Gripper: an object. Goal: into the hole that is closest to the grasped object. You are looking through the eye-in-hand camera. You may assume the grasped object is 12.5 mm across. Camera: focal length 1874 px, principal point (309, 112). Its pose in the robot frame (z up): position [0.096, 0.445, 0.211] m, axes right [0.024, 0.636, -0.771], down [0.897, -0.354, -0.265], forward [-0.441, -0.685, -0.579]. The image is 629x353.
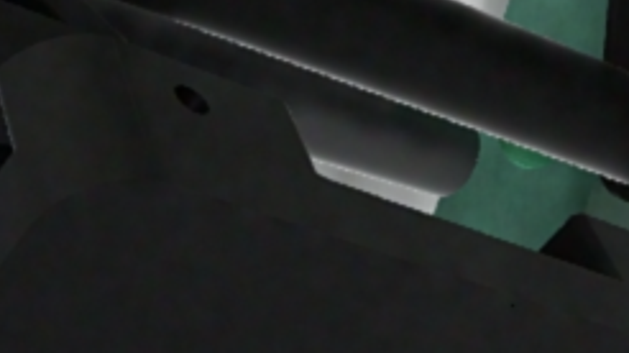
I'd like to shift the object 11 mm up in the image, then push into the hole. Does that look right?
No. Swing the object's rear end 3° away from the camera, pivoting on its leading end. Then make that move, and slide it straight in.

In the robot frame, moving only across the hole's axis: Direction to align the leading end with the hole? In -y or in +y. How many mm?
+y, 6 mm

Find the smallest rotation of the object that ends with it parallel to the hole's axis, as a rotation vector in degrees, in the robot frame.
[2, -3, 0]

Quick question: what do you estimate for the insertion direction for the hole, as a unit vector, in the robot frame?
[0.00, 0.00, -1.00]

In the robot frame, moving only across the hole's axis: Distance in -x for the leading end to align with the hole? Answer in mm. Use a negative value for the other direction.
9

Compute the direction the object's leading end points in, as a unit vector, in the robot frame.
[-0.05, -0.04, -1.00]
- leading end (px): (449, 153)
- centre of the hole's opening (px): (542, 107)
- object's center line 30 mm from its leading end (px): (289, 102)
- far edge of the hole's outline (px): (502, 93)
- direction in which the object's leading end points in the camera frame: [0.74, 0.24, 0.63]
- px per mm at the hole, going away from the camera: 4.7
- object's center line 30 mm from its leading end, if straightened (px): (282, 96)
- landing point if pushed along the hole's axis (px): (517, 177)
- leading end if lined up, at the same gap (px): (475, 81)
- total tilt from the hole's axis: 4°
